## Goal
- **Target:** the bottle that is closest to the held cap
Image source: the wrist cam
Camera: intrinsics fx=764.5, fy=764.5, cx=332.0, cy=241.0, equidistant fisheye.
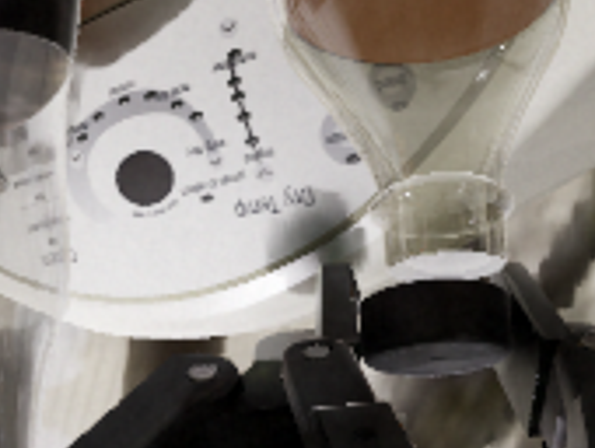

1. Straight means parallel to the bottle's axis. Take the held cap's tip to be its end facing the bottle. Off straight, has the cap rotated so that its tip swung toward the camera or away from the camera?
Away from the camera
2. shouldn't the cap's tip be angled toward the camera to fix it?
yes
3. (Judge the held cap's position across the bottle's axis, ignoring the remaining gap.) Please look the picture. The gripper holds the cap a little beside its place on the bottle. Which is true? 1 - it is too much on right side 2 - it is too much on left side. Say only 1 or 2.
2
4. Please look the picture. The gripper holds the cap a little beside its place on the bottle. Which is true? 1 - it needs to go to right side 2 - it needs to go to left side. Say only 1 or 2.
1
